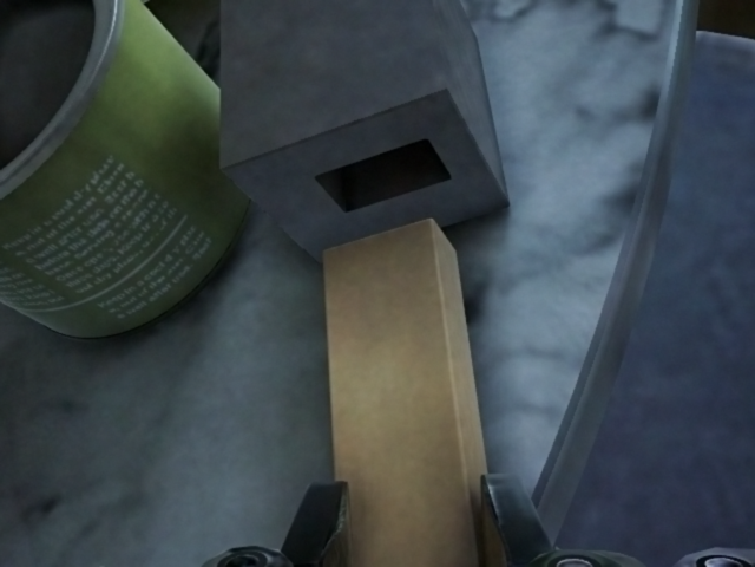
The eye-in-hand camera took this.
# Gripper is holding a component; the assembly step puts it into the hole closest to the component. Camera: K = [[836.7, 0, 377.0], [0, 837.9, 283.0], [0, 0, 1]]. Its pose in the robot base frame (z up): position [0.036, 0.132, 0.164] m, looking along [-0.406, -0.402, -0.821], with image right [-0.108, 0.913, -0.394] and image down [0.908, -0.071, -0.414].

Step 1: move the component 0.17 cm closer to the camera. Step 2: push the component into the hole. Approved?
Yes. It's already straight, so go ahead.
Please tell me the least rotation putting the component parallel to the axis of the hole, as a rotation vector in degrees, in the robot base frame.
[0, 1, 0]
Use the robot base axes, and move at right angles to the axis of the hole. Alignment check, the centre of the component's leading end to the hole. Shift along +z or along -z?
+z
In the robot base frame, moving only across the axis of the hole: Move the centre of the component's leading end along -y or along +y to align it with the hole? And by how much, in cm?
+y, 0.10 cm
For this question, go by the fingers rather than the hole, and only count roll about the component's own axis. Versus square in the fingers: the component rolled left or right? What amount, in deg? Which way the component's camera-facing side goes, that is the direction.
left, 20°
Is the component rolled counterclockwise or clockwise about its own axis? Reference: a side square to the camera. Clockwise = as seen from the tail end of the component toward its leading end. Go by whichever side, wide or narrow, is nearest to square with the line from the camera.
counterclockwise
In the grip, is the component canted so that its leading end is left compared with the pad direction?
yes
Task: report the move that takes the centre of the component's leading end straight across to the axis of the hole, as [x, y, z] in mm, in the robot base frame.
[-0.2, 1.0, 1.5]
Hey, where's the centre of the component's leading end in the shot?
(389, 249)
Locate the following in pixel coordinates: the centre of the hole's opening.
(383, 177)
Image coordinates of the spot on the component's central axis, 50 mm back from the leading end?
(412, 488)
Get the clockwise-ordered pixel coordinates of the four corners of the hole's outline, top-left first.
(312, 176), (427, 137), (452, 178), (345, 213)
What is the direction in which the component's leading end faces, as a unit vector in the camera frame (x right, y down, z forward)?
[-0.08, -0.87, 0.49]
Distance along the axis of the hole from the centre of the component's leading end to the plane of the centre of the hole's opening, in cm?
1.69 cm
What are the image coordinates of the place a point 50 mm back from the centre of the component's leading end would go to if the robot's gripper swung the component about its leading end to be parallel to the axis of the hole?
(415, 488)
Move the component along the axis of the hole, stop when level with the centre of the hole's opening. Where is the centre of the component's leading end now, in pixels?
(382, 182)
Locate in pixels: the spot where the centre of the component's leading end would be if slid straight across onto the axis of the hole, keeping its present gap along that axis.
(391, 244)
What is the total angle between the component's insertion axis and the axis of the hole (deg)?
1°
